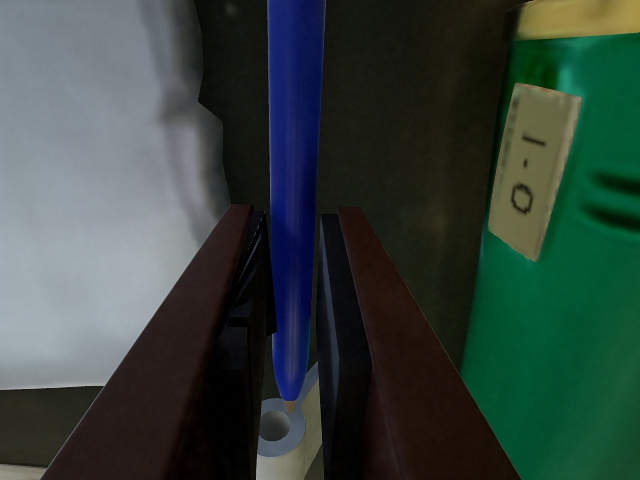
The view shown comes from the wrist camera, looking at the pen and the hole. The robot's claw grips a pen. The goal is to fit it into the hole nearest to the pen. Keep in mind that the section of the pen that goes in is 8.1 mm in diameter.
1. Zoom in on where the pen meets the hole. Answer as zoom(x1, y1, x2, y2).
zoom(200, 320, 360, 480)
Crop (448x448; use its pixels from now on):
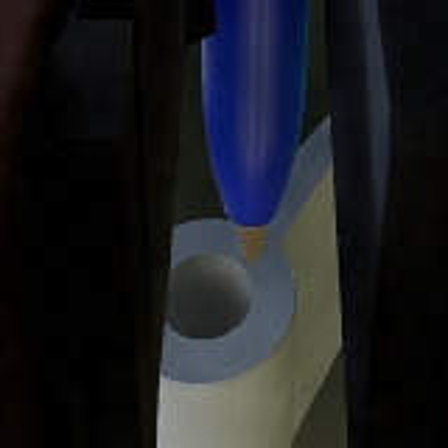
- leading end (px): [251, 265]
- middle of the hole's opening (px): [206, 294]
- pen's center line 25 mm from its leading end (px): [254, 55]
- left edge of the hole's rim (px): [158, 298]
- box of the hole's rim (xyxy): [159, 253, 253, 339]
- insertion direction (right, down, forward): [-0.04, 0.89, 0.46]
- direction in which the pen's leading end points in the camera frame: [-0.05, 0.89, 0.46]
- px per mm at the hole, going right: 10.7
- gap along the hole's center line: 0.006 m
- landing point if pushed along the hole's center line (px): [251, 309]
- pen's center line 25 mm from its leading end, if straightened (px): [251, 54]
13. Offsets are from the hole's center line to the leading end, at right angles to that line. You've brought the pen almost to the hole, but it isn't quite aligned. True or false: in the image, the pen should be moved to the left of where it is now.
True
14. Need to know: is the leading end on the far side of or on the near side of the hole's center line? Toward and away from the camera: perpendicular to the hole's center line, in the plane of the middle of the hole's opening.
near side
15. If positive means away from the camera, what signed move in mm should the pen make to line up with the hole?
+2 mm
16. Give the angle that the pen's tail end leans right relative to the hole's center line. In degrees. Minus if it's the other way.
0.5
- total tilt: 0.6°
